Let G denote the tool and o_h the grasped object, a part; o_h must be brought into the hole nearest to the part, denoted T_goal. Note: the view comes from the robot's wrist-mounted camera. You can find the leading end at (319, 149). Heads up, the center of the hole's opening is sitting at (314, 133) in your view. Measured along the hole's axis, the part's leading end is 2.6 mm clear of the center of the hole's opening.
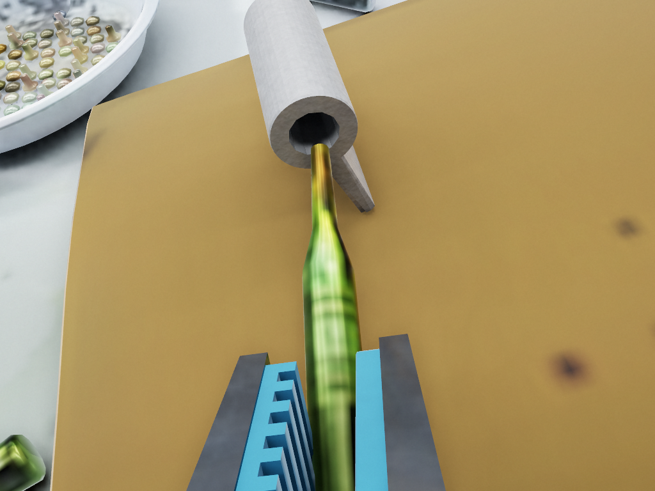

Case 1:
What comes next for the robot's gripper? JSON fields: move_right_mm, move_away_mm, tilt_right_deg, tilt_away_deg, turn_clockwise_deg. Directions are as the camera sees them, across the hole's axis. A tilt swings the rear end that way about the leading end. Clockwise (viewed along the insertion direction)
{"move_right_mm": -0.1, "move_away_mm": -1.6, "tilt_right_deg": 10, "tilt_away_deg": -7, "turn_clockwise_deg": 0}
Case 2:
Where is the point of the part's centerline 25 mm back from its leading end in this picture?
(328, 273)
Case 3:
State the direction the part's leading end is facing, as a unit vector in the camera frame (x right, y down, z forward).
[-0.06, -0.83, 0.56]
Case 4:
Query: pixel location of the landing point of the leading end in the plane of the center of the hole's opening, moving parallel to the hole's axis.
(317, 140)
